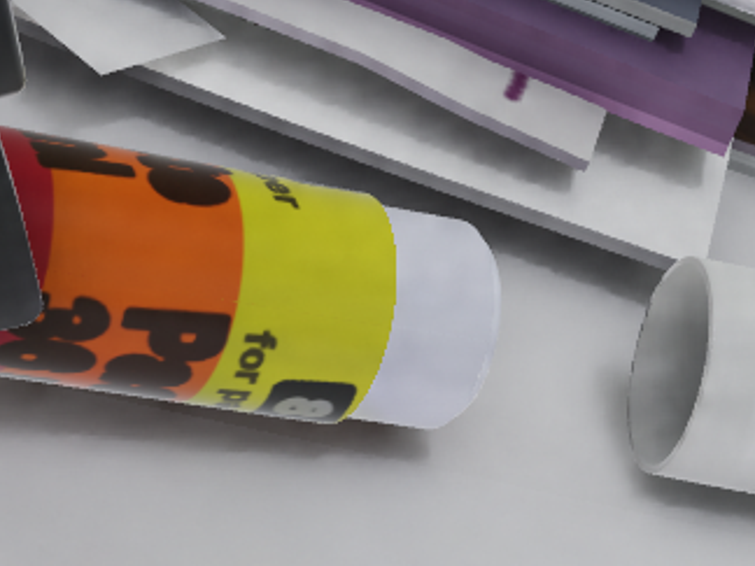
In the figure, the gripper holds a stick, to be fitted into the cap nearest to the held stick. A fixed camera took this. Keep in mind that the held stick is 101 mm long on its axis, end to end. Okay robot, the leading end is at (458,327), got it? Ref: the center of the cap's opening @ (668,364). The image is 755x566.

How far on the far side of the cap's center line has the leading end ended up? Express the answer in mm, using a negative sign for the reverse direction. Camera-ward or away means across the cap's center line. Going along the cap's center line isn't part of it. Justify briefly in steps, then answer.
Leading end at (458,327), cap at (668,364)
Gap along the axis ≈ 29.5 mm
Pushed straight in, it lands at (672,370)
Its miss has a component of 5.0 px to the near side
Scale that way ≈ 2.61 px/mm
Offset = 5.0 / 2.61 = 1.9 mm
=> -1.9
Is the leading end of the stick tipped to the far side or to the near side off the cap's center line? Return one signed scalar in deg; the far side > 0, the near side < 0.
10
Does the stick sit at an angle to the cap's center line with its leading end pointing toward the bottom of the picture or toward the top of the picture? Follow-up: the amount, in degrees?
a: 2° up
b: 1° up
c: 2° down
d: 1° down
a
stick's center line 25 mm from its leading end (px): (278,297)
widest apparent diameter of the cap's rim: 205 px
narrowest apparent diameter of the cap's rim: 70 px
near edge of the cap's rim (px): (704,371)
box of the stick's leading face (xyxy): [414, 232, 504, 422]
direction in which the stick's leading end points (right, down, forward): [0.85, 0.13, 0.50]
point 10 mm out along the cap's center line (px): (597,349)
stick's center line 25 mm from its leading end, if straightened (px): (268,289)
